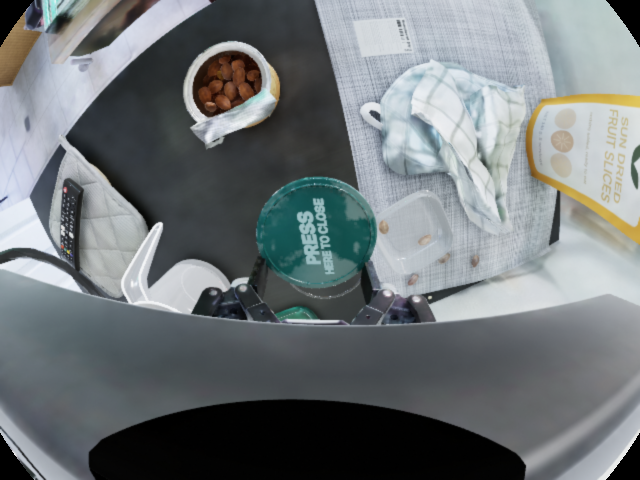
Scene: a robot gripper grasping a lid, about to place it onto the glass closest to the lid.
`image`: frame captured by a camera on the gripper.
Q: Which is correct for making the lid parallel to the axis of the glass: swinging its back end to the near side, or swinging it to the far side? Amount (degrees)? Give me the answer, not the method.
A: 0.8° to the near side

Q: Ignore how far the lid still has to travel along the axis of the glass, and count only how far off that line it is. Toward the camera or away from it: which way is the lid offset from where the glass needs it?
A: Toward

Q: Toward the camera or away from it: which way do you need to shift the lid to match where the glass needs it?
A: Away

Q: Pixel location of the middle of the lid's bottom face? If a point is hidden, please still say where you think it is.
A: (316, 235)

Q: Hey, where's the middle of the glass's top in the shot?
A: (325, 264)

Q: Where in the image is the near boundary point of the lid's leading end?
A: (315, 175)

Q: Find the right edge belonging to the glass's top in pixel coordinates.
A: (368, 264)

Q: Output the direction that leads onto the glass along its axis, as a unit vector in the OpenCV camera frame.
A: [0.00, -0.43, 0.90]

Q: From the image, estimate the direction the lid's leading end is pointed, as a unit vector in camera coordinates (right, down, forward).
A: [-0.01, -0.44, 0.90]

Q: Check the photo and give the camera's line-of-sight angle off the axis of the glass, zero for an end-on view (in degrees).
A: 30.9

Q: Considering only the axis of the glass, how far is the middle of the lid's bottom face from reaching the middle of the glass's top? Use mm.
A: 8.7 mm

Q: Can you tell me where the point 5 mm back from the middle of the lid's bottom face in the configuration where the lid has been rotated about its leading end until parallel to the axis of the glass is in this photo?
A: (316, 238)

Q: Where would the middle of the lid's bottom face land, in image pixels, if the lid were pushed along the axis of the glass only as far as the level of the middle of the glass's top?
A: (316, 231)

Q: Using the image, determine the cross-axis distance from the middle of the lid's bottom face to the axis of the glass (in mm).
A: 30.4
